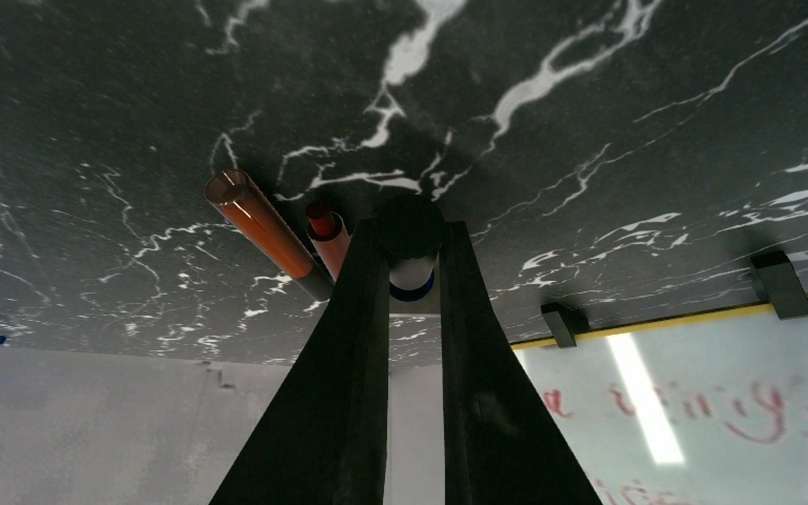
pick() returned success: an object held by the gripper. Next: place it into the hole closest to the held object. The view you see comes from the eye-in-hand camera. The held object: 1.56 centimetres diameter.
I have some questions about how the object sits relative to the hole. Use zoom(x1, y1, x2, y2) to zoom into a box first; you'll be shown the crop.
zoom(340, 190, 470, 320)
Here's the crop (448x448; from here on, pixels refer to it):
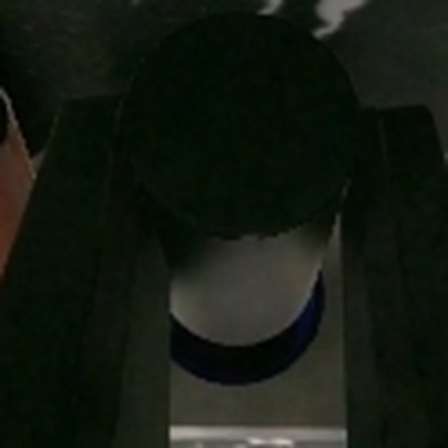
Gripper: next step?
Swing the object's tail end 3° down in the image, pivoting on its leading end. Then push it straight in.
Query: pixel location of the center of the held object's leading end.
(236, 268)
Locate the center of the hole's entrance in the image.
(234, 294)
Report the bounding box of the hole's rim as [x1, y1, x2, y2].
[155, 216, 313, 374]
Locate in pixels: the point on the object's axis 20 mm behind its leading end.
(238, 209)
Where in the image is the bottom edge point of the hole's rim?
(234, 374)
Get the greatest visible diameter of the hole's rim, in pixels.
158
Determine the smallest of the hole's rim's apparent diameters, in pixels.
156
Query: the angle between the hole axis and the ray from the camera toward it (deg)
10
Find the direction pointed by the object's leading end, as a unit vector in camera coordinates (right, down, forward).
[0.01, 0.29, 0.96]
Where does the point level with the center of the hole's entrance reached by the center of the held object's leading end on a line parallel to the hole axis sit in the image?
(233, 294)
